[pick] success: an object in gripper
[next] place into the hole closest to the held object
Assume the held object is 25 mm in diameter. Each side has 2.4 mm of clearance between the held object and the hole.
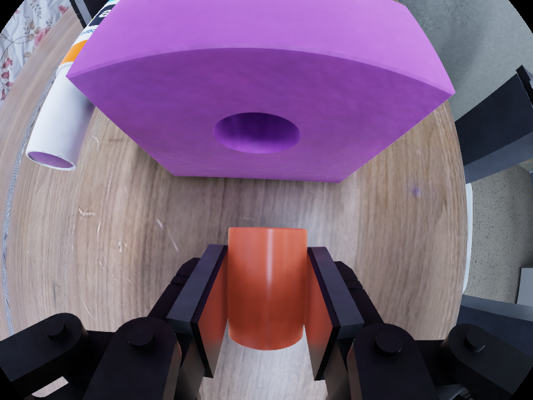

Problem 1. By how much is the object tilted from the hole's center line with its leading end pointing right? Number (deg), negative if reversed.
-1
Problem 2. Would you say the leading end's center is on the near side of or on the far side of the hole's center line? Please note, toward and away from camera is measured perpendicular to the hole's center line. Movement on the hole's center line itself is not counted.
far side
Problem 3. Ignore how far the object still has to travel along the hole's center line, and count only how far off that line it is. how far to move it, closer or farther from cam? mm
closer, 2.7 mm
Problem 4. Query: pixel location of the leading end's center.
(267, 229)
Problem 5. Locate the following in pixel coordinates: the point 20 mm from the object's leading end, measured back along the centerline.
(266, 290)
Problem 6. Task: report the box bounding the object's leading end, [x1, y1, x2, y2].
[228, 227, 307, 230]
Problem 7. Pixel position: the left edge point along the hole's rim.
(213, 135)
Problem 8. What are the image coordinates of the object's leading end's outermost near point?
(269, 227)
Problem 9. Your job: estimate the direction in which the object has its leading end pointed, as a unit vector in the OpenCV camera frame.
[0.02, -0.99, 0.17]
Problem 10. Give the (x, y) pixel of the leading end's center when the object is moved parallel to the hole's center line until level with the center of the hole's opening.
(270, 140)
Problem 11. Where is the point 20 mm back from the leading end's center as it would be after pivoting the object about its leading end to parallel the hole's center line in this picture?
(265, 290)
